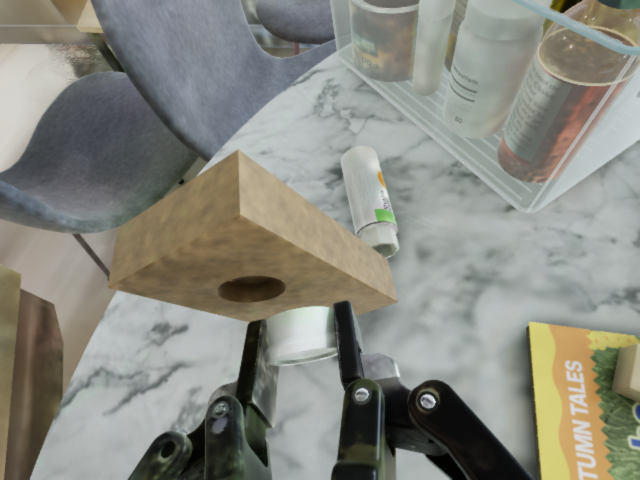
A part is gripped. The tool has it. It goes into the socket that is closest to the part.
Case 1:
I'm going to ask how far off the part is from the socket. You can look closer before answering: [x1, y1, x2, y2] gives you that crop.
[170, 120, 460, 410]
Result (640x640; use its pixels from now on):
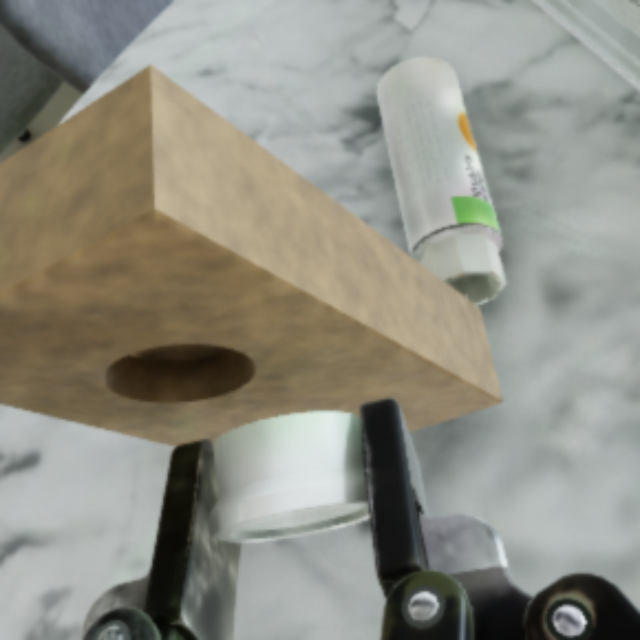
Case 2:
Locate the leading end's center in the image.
(288, 434)
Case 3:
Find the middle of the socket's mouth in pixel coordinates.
(181, 375)
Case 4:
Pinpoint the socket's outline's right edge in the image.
(256, 368)
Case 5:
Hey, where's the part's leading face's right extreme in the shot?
(361, 422)
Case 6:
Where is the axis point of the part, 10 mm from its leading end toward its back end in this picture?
(296, 486)
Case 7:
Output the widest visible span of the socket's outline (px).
153
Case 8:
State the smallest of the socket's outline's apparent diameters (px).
58
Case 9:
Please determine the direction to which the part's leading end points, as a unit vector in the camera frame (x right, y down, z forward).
[-0.17, -0.89, 0.42]
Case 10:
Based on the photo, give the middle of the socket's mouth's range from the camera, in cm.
16.7 cm
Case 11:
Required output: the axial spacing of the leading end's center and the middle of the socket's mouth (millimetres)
16.4
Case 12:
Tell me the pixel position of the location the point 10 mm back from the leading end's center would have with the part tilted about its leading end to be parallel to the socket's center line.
(293, 485)
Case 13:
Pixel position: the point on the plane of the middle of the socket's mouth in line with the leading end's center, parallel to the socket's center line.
(279, 355)
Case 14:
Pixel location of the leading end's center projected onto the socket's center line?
(184, 453)
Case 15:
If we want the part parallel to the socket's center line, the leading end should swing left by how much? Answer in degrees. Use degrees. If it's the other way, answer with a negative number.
-3
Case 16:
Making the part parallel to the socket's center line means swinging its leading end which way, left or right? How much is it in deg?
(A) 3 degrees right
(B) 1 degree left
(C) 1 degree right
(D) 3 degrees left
A
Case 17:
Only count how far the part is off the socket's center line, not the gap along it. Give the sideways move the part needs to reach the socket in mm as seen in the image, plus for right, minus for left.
-20.2 mm
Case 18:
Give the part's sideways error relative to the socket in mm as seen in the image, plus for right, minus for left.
+20.2 mm
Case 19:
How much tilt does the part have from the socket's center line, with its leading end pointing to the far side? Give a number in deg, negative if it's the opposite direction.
-4
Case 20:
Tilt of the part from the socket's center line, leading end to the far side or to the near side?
Near side
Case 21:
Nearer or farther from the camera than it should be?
nearer
